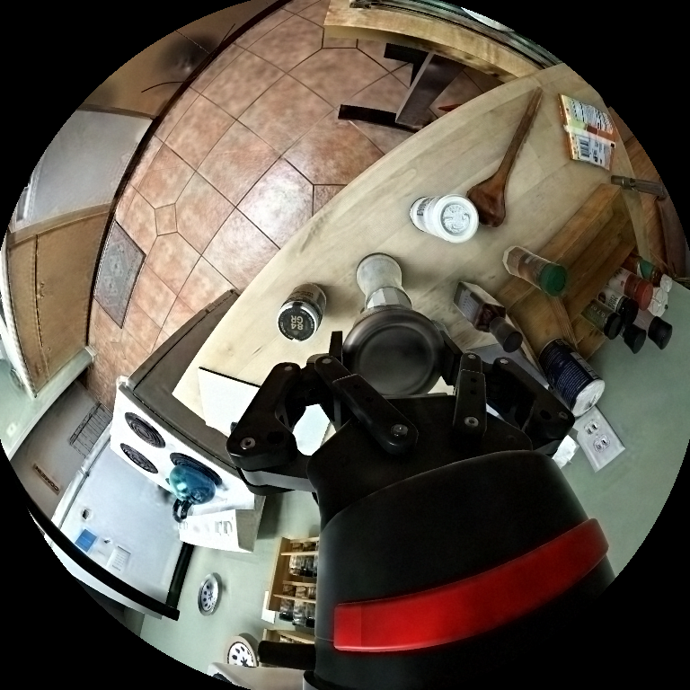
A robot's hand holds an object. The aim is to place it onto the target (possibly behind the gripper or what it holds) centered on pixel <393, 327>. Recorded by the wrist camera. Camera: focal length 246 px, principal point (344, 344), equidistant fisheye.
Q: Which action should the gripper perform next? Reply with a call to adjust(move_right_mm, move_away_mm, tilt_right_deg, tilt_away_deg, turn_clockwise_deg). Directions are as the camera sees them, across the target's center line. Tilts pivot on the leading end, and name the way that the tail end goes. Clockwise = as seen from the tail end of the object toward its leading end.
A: adjust(11.5, 0.4, -6, 12, 0)
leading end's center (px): (381, 334)
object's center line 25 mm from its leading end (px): (386, 344)
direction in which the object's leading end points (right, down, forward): [-0.01, -0.32, 0.95]
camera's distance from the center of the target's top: 20.8 cm
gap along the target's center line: 8.2 mm
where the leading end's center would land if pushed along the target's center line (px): (380, 329)
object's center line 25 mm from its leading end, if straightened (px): (383, 351)
